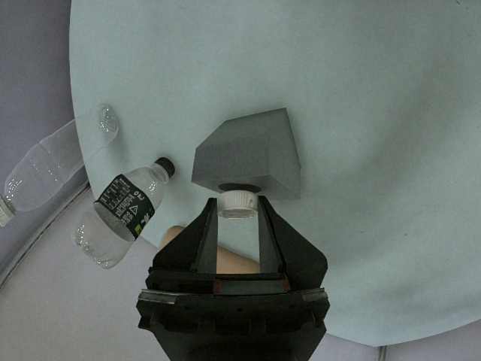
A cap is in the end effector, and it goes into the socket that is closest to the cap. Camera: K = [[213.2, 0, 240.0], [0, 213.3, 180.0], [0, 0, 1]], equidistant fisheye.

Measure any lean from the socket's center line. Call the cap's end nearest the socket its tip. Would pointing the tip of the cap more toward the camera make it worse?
No

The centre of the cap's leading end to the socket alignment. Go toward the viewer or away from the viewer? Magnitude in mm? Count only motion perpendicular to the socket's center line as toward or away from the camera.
Unclear from this view: probably between 9 mm toward and 5 mm away. I'd look again from closer, or from another side.

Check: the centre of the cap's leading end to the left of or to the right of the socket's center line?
left

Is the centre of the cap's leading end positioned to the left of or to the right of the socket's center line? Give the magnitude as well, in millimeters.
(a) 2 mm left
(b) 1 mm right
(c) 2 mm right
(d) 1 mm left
a

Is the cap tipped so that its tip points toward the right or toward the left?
Its tip points toward the left.

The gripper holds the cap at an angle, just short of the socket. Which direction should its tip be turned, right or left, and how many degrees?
Right, 5 degrees
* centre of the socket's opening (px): (239, 188)
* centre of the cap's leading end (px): (237, 196)
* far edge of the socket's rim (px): (239, 193)
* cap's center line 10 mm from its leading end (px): (237, 208)
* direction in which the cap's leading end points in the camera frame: [-0.02, -0.92, 0.40]
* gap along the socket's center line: 6 mm
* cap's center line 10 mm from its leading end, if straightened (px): (236, 209)
